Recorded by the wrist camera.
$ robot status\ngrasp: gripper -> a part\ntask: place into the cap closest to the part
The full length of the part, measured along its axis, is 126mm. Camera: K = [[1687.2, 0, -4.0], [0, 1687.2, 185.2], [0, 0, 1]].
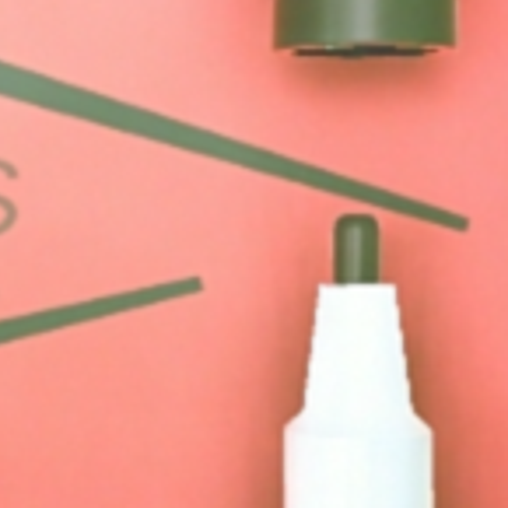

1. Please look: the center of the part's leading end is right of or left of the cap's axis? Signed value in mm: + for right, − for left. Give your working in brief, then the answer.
Leading end at (356, 213), cap at (363, 51)
Gap along the axis ≈ 13.3 mm
Pushed straight in, it lands at (357, 53)
Its miss has a component of 6.3 px left
Scale that way ≈ 12.33 px/mm
Offset = 6.3 / 12.33 = 0.5 mm
So: -0.5
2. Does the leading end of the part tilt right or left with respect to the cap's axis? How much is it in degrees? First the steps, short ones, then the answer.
Leading end at (356, 213)
20 mm back along its center line: (357, 453)
If it were straight, that would be at (355, 452)
The difference has a component of 2.3 px right
At about 12.26 px/mm, that's 2.3 / 12.26 = 0.2 mm
Its back end leans asin(0.2 / 20) = 1° that way, so its leading end points left
So: 1° left
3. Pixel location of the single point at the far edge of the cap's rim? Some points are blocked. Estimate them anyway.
(363, 57)
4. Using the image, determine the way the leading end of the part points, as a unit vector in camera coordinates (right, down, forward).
[0.00, -1.00, 0.01]
